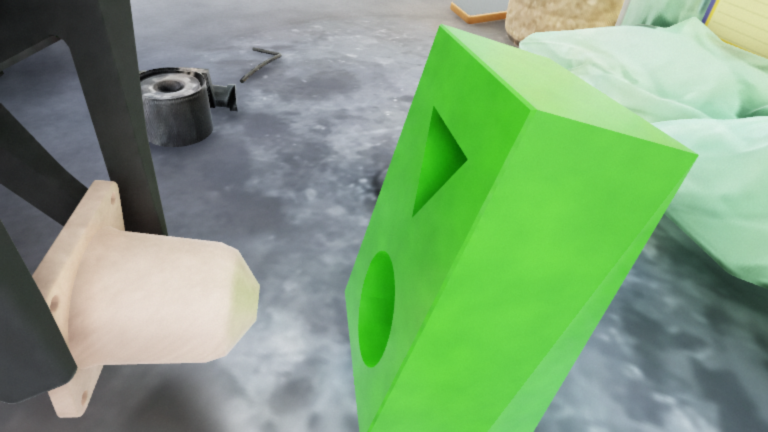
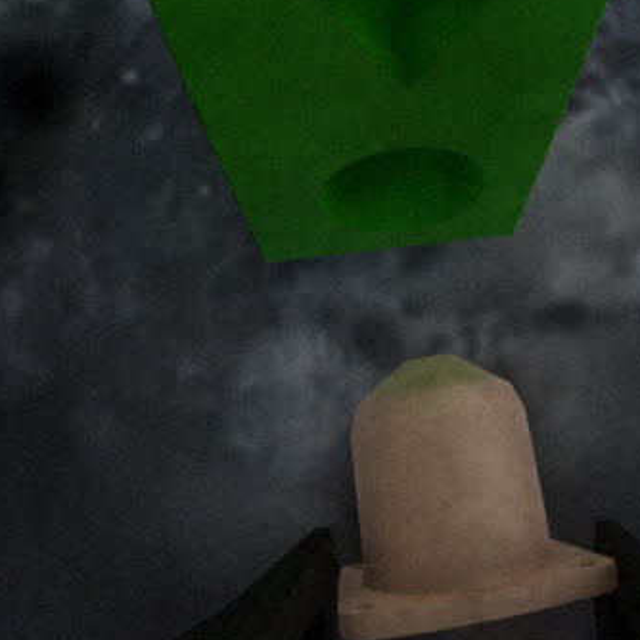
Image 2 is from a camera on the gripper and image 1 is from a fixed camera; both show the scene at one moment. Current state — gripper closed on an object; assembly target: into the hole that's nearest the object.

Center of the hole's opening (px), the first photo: (374, 307)
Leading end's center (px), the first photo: (257, 302)
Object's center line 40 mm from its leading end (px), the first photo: (88, 294)
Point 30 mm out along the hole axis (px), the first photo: (267, 295)
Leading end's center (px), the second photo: (428, 360)
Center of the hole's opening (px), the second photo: (403, 194)
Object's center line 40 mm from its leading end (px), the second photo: (461, 582)
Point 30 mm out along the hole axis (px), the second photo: (425, 345)
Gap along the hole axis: 32.0 mm
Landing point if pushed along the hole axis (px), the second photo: (405, 201)
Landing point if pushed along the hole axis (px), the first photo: (372, 315)
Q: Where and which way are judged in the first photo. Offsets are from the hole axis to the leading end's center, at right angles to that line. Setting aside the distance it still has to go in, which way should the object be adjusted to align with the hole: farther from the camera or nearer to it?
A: Nearer
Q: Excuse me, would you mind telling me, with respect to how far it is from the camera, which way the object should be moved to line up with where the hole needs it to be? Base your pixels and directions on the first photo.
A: Nearer the camera
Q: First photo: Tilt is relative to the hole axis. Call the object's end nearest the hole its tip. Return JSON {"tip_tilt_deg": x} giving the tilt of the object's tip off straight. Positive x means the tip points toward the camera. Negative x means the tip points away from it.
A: {"tip_tilt_deg": 3}
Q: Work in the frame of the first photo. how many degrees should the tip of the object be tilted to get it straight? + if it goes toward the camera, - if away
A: -3°
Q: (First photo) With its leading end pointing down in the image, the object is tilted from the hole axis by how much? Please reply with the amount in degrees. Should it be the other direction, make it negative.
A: -3
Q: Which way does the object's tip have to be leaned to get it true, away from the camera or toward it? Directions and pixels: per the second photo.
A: Away
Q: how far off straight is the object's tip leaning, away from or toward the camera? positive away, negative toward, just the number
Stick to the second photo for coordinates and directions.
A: -5°
